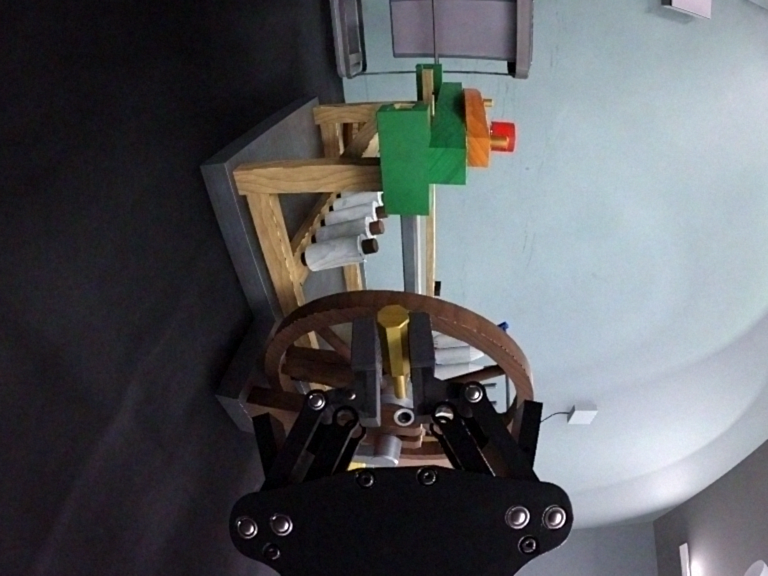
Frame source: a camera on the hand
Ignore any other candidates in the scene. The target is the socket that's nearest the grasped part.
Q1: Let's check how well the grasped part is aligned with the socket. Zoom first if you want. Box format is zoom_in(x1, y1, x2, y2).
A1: zoom_in(340, 310, 470, 440)
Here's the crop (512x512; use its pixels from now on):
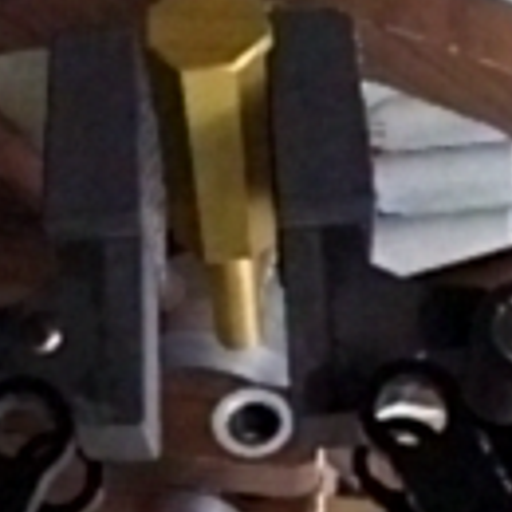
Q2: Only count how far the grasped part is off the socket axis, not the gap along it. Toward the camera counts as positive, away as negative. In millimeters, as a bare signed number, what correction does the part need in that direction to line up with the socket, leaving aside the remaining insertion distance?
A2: -2.4
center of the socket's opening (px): (252, 422)
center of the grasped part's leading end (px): (239, 335)
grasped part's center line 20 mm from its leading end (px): (227, 219)
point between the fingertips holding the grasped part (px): (208, 62)
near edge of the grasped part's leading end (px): (241, 355)
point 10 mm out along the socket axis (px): (247, 377)
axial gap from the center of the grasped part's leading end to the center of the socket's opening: 22.3 mm
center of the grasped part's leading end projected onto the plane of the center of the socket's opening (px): (252, 440)
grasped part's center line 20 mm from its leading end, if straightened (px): (225, 217)
